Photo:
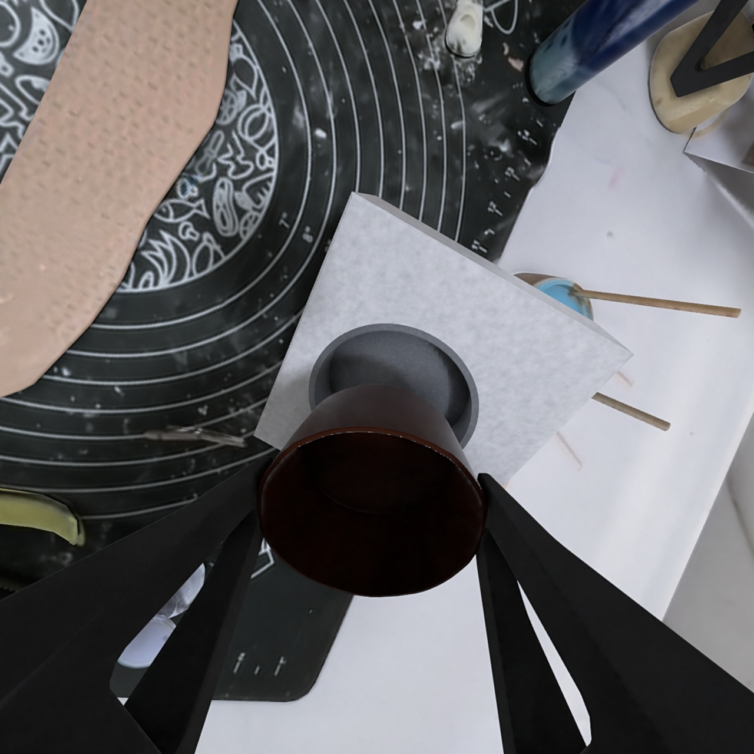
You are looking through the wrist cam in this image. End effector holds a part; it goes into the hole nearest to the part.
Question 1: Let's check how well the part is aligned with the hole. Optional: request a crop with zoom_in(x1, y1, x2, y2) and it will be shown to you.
zoom_in(210, 230, 520, 540)
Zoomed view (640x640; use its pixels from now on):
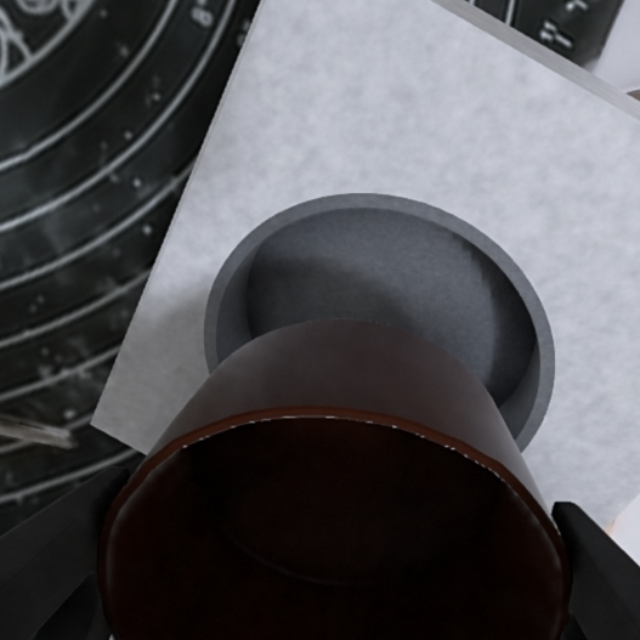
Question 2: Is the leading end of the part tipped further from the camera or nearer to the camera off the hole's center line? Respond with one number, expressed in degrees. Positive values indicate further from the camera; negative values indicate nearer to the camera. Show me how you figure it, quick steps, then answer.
Leading end at (345,458)
30 mm back along its center line: (330,595)
If it were straight, that would be at (300,593)
The difference has a component of 6.2 px nearer to the camera
At about 5.12 px/mm, that's 6.2 / 5.12 = 1.2 mm
Its back end leans asin(1.2 / 30) = 2° that way, so its leading end points further from the camera
Answer: 2
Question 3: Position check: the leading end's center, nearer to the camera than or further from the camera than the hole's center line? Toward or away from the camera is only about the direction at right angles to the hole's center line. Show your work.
Leading end at (345,458), hole at (370,364)
Gap along the axis ≈ 16.2 mm
Pushed straight in, it lands at (362,407)
Its miss has a component of 43.0 px further from the camera
Scale that way ≈ 4.39 px/mm
Offset = 43.0 / 4.39 = 9.8 mm
Answer: Further
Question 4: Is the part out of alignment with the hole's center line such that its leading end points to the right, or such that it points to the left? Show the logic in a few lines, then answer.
Leading end at (345,458)
30 mm back along its center line: (330,595)
If it were straight, that would be at (300,593)
The difference has a component of 29.8 px to the right
At about 7.35 px/mm, that's 29.8 / 7.35 = 4.1 mm
Its back end leans asin(4.1 / 30) = 8° that way, so its leading end points to the left
Answer: Left
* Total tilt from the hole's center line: 8 degrees
